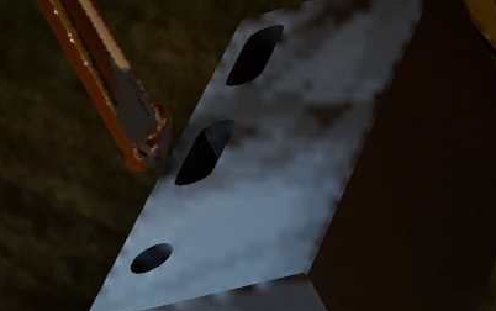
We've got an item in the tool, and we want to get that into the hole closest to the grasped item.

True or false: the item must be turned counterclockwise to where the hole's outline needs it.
False

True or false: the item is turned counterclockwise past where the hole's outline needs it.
True

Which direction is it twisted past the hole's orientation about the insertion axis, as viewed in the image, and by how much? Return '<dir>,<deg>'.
counterclockwise,12.3

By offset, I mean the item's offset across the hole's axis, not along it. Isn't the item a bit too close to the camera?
No

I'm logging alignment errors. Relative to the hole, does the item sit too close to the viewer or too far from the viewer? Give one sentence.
It sits too far from the viewer.

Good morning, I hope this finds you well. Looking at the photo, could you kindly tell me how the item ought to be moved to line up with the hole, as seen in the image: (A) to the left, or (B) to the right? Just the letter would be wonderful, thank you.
B
